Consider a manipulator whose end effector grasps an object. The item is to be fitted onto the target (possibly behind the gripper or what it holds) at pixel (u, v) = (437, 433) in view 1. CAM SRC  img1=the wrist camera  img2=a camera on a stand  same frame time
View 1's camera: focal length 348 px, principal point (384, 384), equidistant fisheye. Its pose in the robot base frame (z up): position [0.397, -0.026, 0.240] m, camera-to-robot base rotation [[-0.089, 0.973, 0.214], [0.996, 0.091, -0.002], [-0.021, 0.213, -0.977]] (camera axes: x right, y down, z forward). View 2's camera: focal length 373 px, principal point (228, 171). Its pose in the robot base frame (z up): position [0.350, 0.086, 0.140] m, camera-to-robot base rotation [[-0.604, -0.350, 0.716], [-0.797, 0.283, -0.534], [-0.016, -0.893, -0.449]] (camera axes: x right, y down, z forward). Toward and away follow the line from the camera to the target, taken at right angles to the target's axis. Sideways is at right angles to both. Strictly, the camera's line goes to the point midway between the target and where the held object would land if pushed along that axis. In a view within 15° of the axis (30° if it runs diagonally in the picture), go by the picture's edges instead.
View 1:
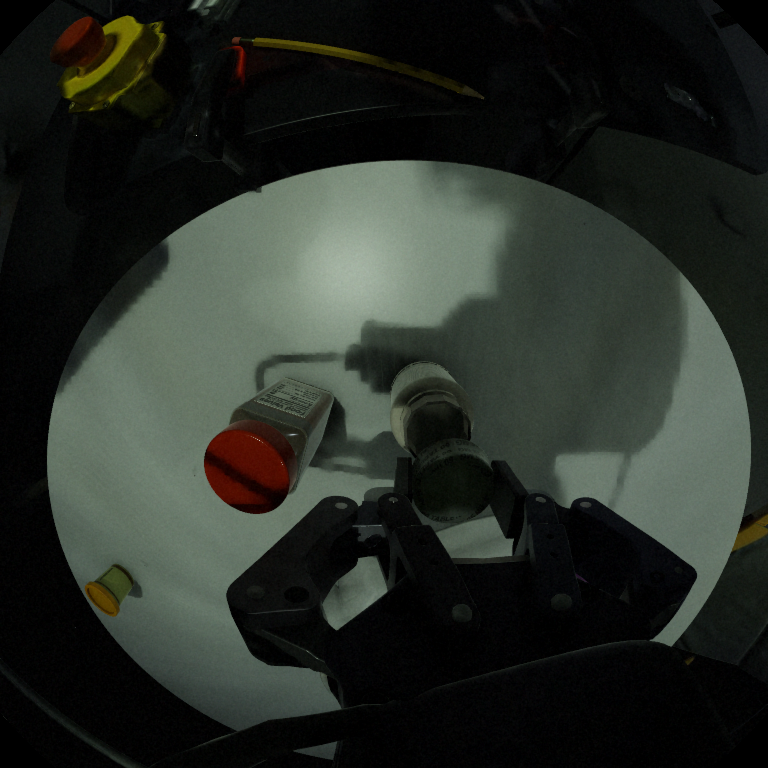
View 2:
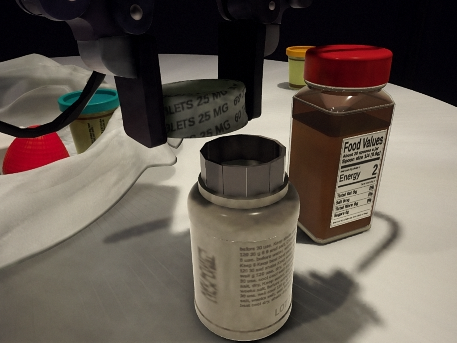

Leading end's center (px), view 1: (450, 474)
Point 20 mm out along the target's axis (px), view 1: (443, 449)
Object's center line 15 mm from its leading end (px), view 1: (455, 491)
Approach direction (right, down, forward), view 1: [0.02, -0.21, 0.98]
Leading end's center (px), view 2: (199, 123)
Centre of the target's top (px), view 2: (243, 148)
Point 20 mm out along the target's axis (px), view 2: (243, 98)
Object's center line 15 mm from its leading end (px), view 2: (195, 86)
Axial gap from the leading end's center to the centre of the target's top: 7.1 mm
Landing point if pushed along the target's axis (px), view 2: (200, 140)
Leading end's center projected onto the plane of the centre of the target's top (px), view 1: (448, 468)

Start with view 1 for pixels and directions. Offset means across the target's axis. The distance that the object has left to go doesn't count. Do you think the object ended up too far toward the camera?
No

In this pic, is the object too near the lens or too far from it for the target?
Too far

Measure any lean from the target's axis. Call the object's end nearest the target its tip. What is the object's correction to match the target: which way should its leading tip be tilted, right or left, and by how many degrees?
Left, 3 degrees

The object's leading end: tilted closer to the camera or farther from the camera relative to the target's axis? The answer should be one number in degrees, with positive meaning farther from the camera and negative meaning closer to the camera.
-4

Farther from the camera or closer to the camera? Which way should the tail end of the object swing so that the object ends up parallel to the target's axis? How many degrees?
Closer, 4°
